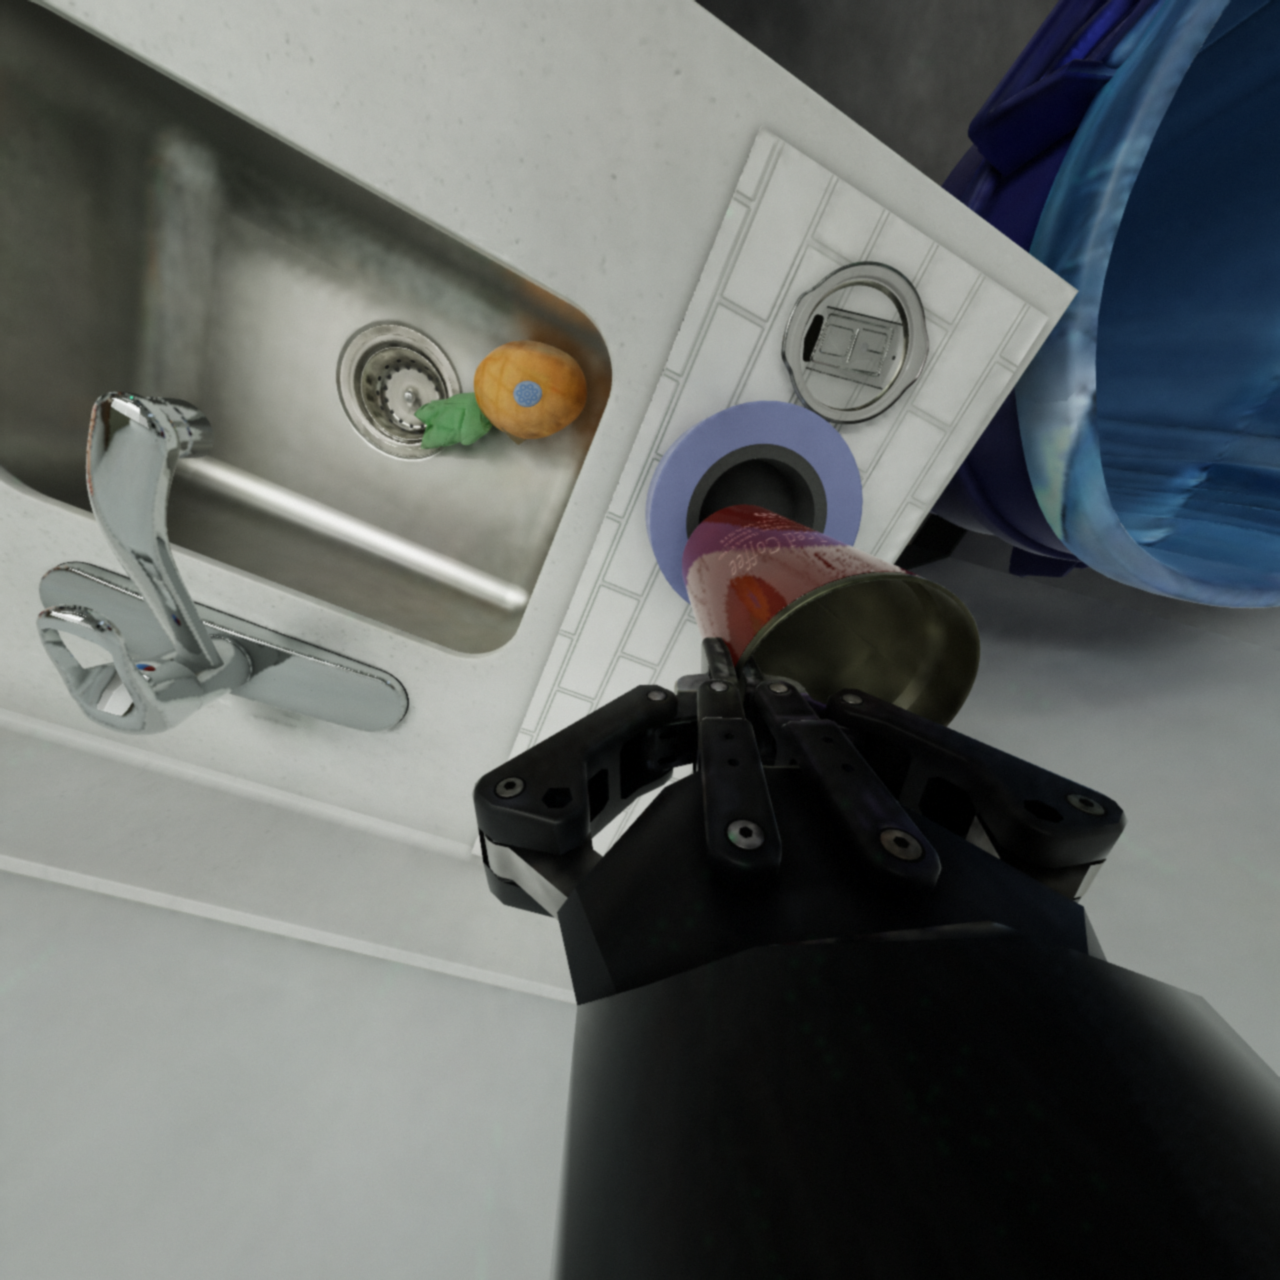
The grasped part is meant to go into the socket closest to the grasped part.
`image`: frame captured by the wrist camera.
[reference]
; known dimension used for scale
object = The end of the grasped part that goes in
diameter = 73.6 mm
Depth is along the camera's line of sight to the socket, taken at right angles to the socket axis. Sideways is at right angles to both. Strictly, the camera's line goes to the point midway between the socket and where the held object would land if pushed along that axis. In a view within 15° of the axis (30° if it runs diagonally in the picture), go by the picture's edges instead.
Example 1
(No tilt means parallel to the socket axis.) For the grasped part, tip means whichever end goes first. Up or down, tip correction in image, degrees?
Down 5°

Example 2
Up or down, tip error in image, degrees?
Up 5°

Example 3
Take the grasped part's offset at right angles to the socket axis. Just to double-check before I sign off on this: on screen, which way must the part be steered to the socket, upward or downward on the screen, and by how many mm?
Upward, 26.8 mm

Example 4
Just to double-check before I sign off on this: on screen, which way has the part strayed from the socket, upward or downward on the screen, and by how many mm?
Downward, 26.8 mm

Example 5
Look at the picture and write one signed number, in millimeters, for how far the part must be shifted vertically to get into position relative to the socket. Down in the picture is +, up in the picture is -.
-26.8 mm

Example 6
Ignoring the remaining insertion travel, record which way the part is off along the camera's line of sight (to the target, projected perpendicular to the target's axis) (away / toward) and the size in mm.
Toward, 2.5 mm

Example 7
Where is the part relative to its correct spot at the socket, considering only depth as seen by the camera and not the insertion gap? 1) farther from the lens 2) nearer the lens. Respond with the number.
2

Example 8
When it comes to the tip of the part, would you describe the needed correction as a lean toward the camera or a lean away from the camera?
Away

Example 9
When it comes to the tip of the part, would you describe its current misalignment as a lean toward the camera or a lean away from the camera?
Toward
